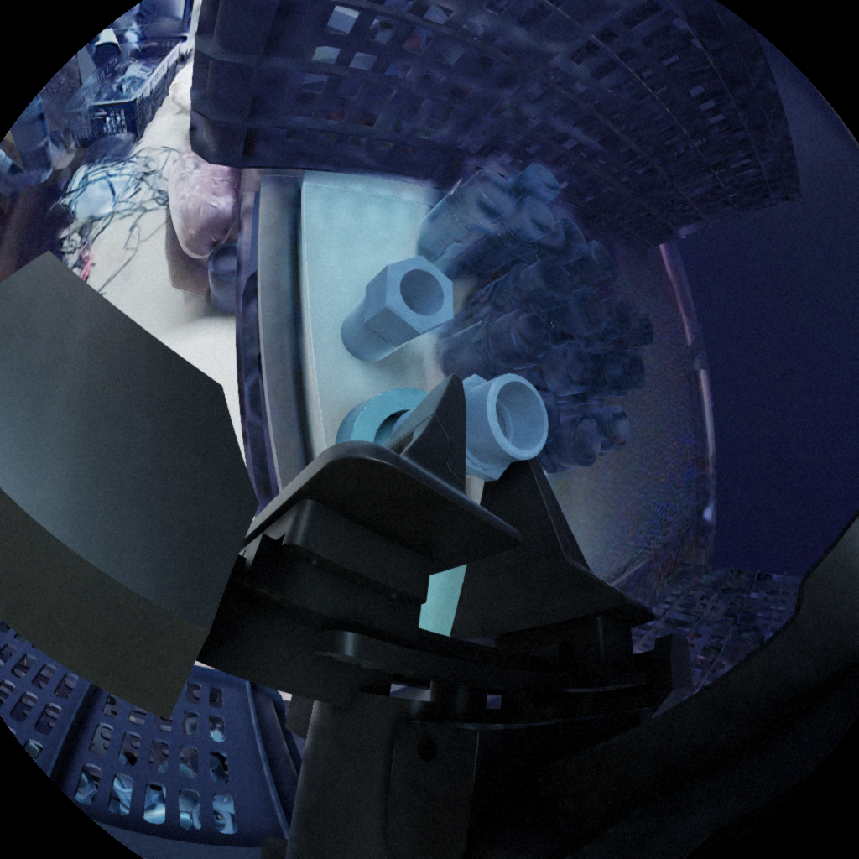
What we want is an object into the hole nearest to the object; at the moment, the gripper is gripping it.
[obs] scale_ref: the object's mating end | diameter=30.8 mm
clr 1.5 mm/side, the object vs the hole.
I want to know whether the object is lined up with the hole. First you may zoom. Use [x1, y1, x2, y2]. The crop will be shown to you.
[300, 310, 580, 590]
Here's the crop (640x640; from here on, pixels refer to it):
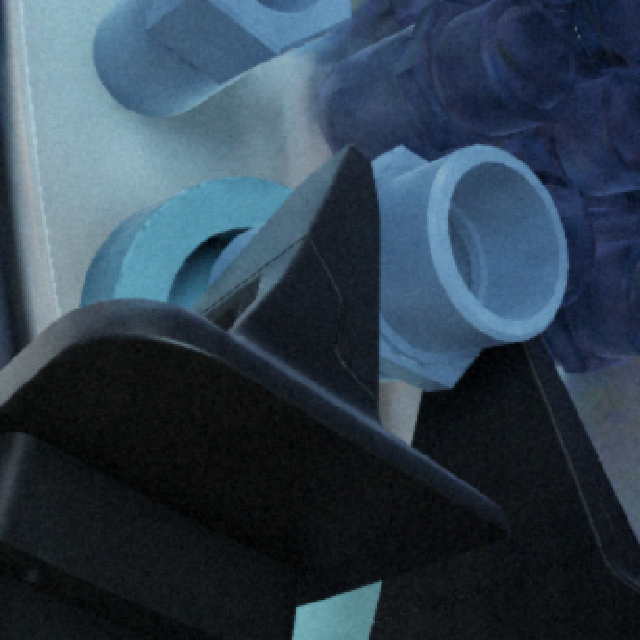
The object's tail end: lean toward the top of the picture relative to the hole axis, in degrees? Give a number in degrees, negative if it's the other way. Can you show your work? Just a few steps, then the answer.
Leading end at (281, 309)
50 mm back along its center line: (476, 249)
If it were straight, that would be at (465, 300)
The difference has a component of 50.3 px toward the top of the picture
At about 7.64 px/mm, that's 50.3 / 7.64 = 6.6 mm
Its tail end leans asin(6.6 / 50) = 8° that way, so its leading end points toward the bottom of the picture
Final answer: 8
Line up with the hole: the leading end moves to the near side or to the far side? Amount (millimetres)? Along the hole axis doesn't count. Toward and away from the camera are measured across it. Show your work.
Leading end at (281, 309), hole at (252, 318)
Gap along the axis ≈ 5.5 mm
Pushed straight in, it lands at (267, 310)
Its miss has a component of 15.7 px to the far side
Scale that way ≈ 4.8 px/mm
Offset = 15.7 / 4.8 = 3.3 mm
Final answer: Near side, 3.3 mm
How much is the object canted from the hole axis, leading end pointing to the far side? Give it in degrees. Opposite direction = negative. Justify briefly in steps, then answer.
If it were straight, the object would be seen about 28° from end-on
It's seen about 32° from end-on
Its tail end leans 32 - 28 = 4° to the far side, so its leading end points to the near side
Final answer: -4
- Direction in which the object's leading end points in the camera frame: [-0.53, 0.19, 0.83]
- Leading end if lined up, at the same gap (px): (265, 317)
